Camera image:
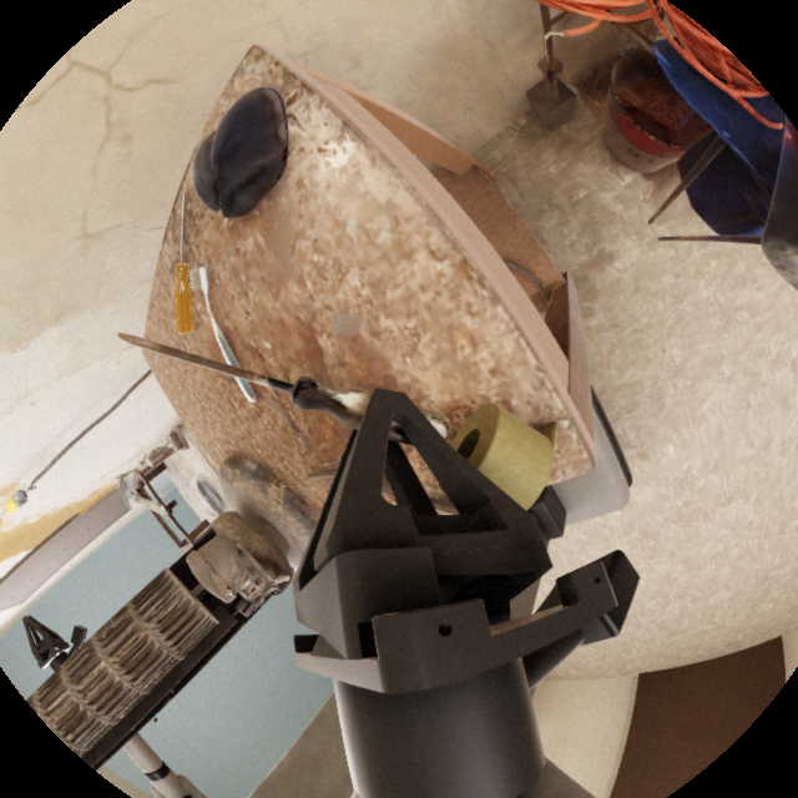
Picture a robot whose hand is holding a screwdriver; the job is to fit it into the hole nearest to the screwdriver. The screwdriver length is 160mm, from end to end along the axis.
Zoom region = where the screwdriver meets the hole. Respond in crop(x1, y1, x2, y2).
crop(280, 320, 530, 570)
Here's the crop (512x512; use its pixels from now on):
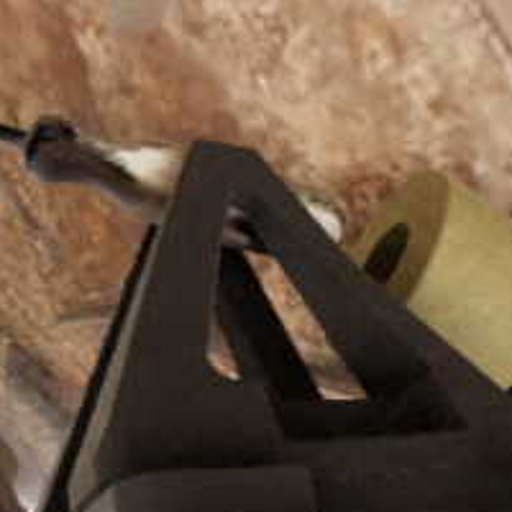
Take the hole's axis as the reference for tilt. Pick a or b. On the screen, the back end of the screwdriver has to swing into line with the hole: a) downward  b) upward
b
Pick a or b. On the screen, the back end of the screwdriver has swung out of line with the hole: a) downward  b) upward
a
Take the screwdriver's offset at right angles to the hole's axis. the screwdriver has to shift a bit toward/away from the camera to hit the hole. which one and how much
toward, 4.3 mm
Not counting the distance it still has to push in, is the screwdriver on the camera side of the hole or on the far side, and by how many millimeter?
On the far side, 4.3 mm.
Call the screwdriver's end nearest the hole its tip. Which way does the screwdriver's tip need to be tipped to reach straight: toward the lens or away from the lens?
Toward the lens, by 8°.
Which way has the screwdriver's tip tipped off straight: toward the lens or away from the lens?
Away from the lens, by 8°.
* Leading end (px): (335, 232)
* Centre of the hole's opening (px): (382, 260)
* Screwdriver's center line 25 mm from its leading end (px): (230, 203)
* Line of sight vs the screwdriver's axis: 67°
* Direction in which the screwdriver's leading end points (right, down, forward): [0.93, 0.28, 0.25]
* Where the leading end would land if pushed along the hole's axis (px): (376, 256)
